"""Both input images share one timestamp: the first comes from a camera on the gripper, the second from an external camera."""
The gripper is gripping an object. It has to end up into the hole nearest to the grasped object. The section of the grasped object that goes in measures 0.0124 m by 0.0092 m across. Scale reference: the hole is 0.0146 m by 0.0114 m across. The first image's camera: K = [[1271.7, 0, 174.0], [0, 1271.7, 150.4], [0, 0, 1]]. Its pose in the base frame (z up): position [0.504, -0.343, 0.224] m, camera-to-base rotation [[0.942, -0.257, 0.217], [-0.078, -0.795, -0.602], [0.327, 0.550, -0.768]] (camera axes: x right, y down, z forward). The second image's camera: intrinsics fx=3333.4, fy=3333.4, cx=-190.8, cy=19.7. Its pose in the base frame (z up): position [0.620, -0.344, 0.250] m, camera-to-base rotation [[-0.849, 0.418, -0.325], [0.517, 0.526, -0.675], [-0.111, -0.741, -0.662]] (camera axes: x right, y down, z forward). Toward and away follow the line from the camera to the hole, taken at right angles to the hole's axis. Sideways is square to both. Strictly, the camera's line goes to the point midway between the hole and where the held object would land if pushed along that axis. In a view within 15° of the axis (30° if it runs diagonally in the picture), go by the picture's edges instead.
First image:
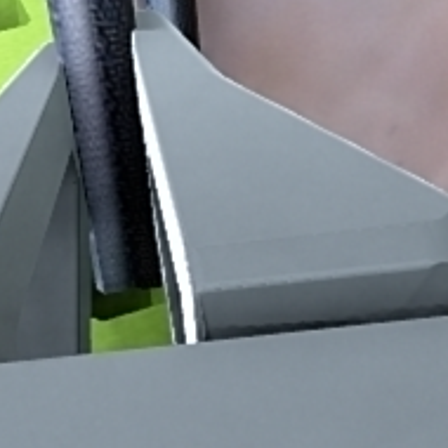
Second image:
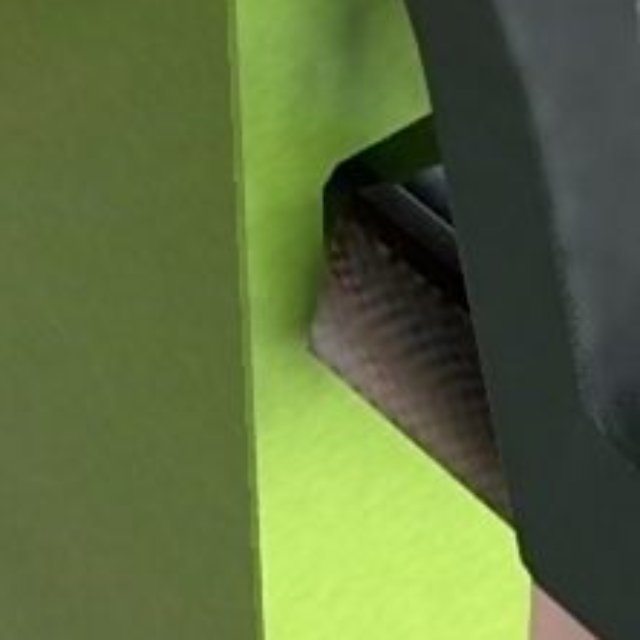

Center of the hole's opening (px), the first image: (119, 275)
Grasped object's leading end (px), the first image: (131, 259)
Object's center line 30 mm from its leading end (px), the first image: (104, 74)
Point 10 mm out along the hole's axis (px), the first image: (111, 217)
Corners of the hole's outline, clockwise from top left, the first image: (63, 254), (143, 230), (179, 298), (94, 324)
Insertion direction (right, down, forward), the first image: [0.08, 0.79, 0.60]
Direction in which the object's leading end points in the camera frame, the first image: [0.08, 0.78, 0.62]
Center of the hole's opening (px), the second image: (398, 215)
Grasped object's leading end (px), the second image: (383, 254)
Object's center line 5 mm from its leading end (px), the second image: (437, 300)
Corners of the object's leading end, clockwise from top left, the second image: (344, 193), (461, 158), (420, 312), (306, 349)
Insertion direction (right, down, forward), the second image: [-0.52, -0.53, 0.68]
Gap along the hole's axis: 1.2 mm
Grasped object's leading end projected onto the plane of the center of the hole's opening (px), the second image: (371, 243)
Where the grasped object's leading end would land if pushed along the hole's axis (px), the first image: (132, 266)

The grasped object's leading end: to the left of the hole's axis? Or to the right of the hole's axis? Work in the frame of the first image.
Right

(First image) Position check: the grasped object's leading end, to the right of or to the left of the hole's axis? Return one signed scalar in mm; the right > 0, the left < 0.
1.8

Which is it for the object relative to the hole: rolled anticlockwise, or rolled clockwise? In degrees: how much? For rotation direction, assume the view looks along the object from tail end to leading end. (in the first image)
Clockwise, 16 degrees

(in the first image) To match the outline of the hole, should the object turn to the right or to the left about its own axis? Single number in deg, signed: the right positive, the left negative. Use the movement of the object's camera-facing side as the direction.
16

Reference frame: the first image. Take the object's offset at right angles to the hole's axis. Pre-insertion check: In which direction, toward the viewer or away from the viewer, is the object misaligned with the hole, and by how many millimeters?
Away from the viewer, 1.5 mm

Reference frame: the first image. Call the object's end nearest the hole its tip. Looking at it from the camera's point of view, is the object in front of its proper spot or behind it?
behind

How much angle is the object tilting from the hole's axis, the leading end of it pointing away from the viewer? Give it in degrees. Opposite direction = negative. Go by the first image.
1

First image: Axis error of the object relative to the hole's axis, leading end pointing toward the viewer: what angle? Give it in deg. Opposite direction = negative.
-1
